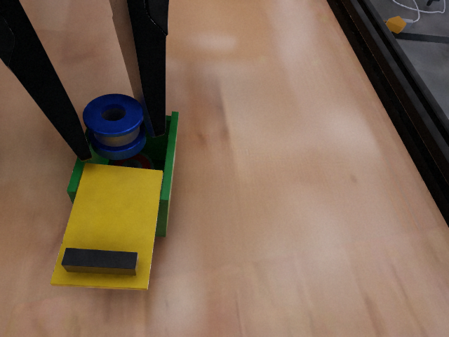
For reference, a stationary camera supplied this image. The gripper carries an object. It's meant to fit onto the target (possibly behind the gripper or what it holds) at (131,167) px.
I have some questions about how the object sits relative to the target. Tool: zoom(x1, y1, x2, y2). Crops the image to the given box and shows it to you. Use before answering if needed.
zoom(50, 100, 180, 230)
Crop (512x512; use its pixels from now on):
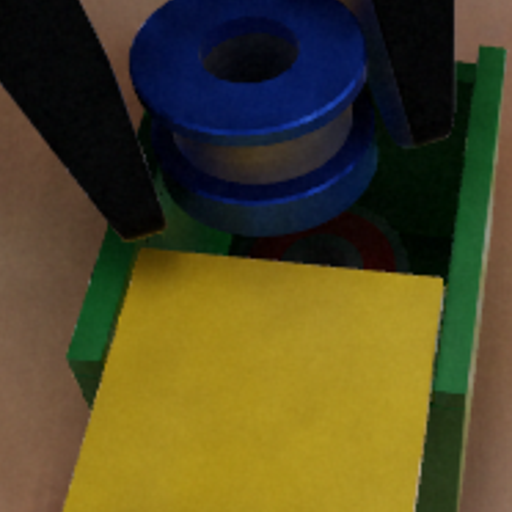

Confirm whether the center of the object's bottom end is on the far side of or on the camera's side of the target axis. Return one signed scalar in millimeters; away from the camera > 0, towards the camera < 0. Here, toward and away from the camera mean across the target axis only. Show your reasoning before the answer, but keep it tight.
Leading end at [271, 157], target at [321, 267]
Gap along the axis ≈ 21.1 mm
Pushed straight on, it lands at [289, 275]
Its miss has a component of 4.5 px towards the camera
Scale that way ≈ 7.6 px/mm
Offset = 4.5 / 7.6 = 0.6 mm
Final answer: -0.6

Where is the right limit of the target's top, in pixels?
[409, 256]

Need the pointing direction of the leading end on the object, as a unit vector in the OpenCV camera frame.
[-0.12, 0.60, 0.79]

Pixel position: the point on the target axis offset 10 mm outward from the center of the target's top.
[316, 214]

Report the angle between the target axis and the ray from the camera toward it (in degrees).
33 deg

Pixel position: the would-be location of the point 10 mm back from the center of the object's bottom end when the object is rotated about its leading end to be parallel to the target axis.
[261, 88]

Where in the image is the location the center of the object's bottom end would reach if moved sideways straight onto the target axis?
[308, 149]
